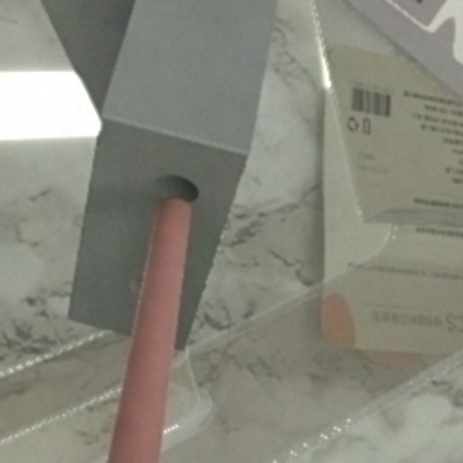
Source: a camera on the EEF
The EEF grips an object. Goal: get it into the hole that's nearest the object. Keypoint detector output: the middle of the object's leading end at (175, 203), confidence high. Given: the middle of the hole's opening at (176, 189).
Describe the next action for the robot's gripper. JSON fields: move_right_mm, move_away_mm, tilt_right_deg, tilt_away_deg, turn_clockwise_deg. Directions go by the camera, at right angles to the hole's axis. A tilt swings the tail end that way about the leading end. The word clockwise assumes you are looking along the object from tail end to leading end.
{"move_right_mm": -0.3, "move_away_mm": -1.5, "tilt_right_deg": -3, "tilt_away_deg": 0, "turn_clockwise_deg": 0}

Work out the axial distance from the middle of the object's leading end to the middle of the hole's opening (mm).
1.3

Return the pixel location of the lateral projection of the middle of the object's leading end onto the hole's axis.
(174, 197)

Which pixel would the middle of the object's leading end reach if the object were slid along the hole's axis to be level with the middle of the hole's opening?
(176, 195)

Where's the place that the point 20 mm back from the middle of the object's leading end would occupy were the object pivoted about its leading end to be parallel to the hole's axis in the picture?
(144, 333)
